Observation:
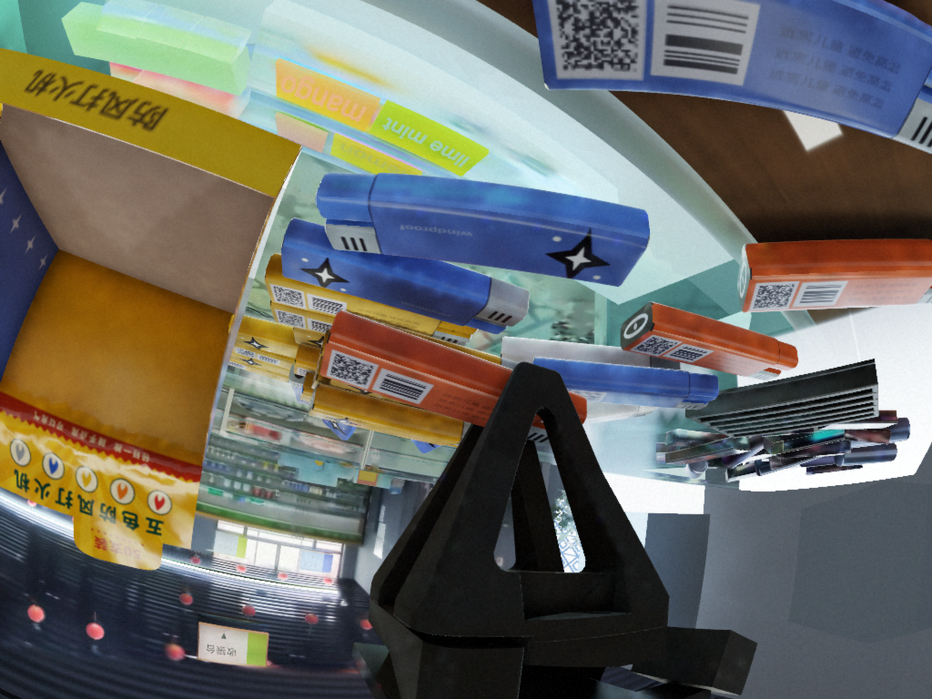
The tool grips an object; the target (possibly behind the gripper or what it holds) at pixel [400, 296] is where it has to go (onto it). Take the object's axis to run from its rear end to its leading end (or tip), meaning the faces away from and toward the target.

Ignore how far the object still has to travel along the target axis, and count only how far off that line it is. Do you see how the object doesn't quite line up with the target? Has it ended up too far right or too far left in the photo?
It's ended up too far right.
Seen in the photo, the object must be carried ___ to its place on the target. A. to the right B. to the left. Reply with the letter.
B
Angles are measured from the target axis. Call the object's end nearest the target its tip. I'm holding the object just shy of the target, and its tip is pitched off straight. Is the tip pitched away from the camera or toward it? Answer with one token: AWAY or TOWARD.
AWAY
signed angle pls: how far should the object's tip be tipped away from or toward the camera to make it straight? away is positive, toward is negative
-13.8°
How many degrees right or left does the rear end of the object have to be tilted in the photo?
2.1° right.
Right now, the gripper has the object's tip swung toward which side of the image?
Right
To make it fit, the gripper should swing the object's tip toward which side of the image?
Left
